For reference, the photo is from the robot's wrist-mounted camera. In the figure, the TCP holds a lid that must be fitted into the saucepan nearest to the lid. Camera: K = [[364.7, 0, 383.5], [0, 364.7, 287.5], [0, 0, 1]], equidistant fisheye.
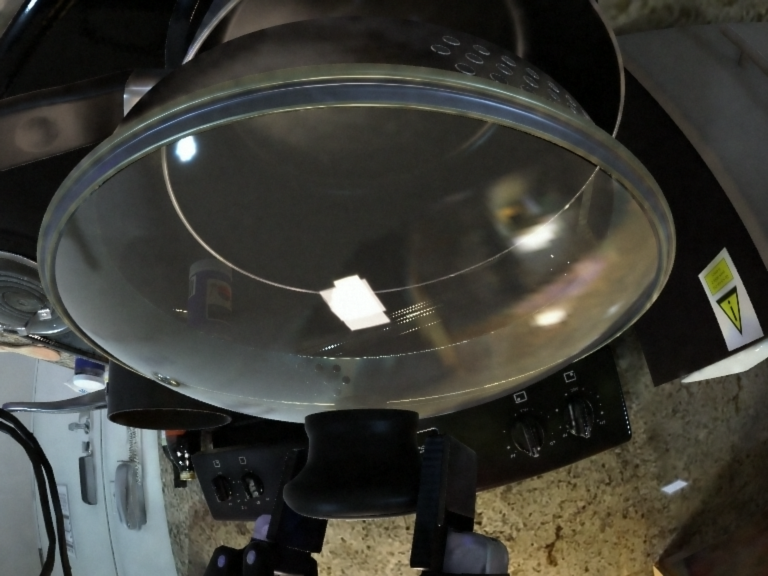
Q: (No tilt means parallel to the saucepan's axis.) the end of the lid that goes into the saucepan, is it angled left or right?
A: right
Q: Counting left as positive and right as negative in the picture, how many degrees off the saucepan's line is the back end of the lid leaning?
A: 9°
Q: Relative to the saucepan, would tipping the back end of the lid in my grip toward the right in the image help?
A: Yes
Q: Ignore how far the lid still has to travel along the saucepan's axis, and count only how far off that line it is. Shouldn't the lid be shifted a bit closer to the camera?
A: Yes
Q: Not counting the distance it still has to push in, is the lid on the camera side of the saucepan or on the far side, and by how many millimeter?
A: On the far side, 4.3 mm.
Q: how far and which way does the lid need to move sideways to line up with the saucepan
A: 34.9 mm right
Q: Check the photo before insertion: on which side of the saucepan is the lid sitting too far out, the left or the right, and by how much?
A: The left, 34.9 mm
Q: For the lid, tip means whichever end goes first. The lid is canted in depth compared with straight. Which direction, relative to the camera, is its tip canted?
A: Away from the camera
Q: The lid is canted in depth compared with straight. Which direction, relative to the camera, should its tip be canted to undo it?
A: Toward the camera
